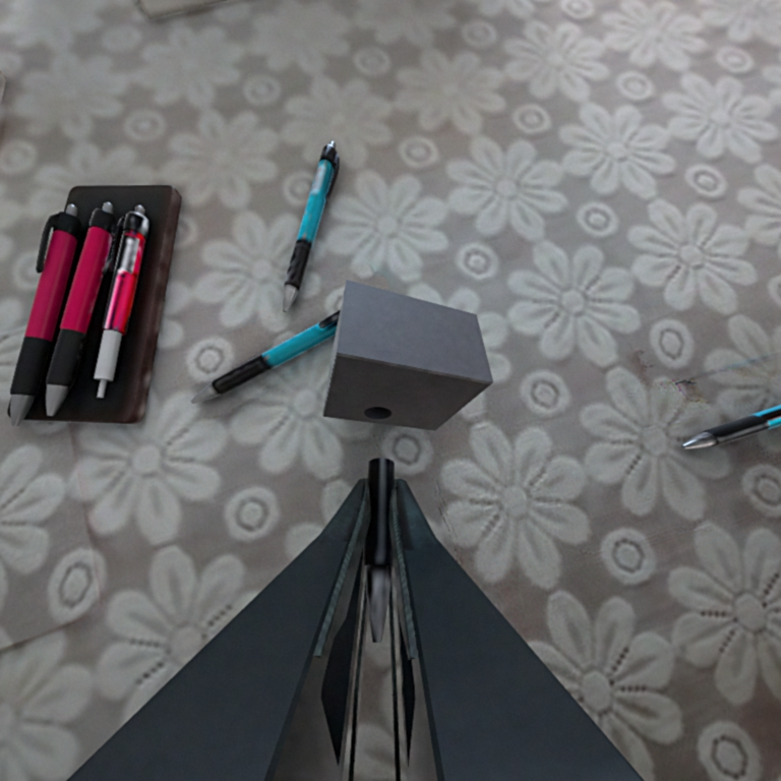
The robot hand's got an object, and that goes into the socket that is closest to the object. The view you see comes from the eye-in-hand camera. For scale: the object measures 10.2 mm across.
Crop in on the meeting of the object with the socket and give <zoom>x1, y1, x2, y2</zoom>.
<zoom>260, 350, 510, 600</zoom>
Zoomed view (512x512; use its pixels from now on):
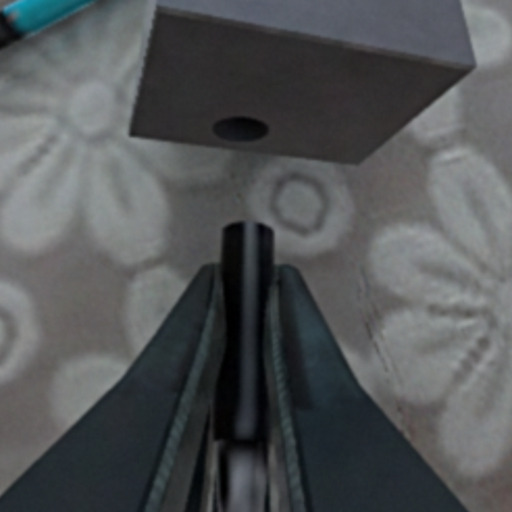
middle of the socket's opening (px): [240, 129]
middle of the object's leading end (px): [247, 232]
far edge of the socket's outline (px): [240, 142]
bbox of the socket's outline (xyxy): [211, 116, 269, 142]
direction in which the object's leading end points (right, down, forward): [0.00, -0.76, 0.64]
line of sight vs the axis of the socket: 64 degrees
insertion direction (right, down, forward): [0.00, -0.86, 0.52]
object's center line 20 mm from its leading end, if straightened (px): [245, 352]
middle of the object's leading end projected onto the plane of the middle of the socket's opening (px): [248, 141]
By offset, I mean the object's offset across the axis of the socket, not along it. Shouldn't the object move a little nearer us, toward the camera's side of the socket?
Yes
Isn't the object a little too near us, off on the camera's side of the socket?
No
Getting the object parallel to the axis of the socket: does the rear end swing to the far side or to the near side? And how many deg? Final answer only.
9 degrees to the far side
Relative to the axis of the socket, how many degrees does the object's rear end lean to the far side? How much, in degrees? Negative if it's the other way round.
-9
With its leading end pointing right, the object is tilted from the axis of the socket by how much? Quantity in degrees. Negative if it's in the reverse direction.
1
